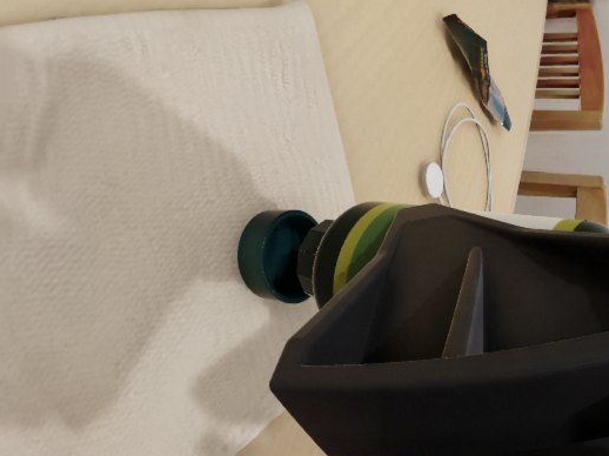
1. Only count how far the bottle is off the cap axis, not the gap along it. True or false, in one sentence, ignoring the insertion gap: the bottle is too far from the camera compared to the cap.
True, it is too far from the camera.

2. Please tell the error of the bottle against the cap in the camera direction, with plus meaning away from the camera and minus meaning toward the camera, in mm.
+2.2 mm

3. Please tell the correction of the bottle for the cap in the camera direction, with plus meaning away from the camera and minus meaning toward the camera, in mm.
-2.2 mm

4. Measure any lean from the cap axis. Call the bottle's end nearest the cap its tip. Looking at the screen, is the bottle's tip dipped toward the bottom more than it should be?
No

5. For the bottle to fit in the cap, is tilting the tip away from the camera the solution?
No

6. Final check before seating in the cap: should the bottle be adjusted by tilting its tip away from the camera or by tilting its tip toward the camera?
It should be adjusted by tilting its tip 8° toward the camera.
